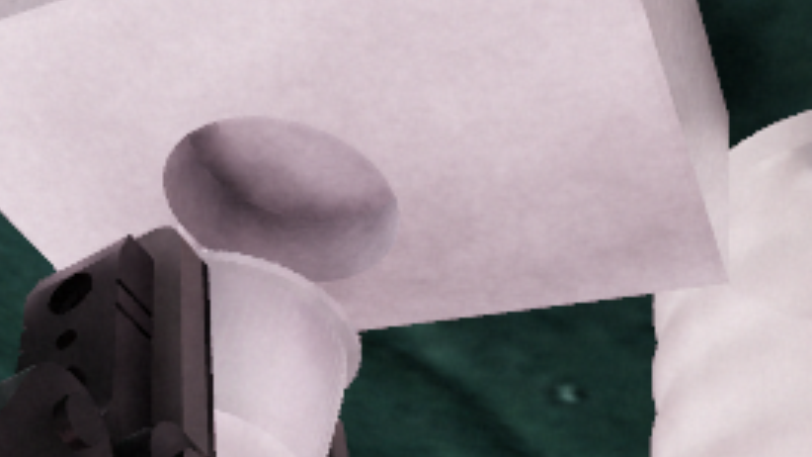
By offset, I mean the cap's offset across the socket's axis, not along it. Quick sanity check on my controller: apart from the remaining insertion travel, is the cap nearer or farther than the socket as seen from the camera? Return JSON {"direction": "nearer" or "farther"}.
{"direction": "farther"}
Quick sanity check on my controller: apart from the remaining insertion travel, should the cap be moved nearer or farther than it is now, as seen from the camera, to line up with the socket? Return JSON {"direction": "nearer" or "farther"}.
{"direction": "nearer"}
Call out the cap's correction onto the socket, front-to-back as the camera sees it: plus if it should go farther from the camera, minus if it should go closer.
-5.7 mm
